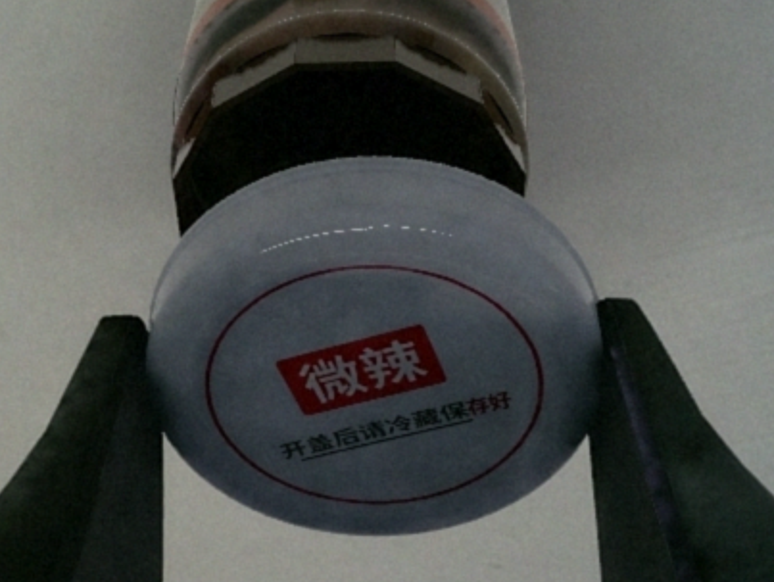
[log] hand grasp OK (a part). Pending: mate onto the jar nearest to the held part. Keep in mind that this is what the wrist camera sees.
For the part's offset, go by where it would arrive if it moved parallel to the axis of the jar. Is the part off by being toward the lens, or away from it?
Away from the lens, 3 mm.

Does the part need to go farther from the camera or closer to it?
Closer to the camera, by 3 mm.

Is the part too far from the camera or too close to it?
Too far from the camera, by 3 mm.

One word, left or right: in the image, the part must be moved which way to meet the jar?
left

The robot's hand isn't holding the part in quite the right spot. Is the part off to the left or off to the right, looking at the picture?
It's off to the right.
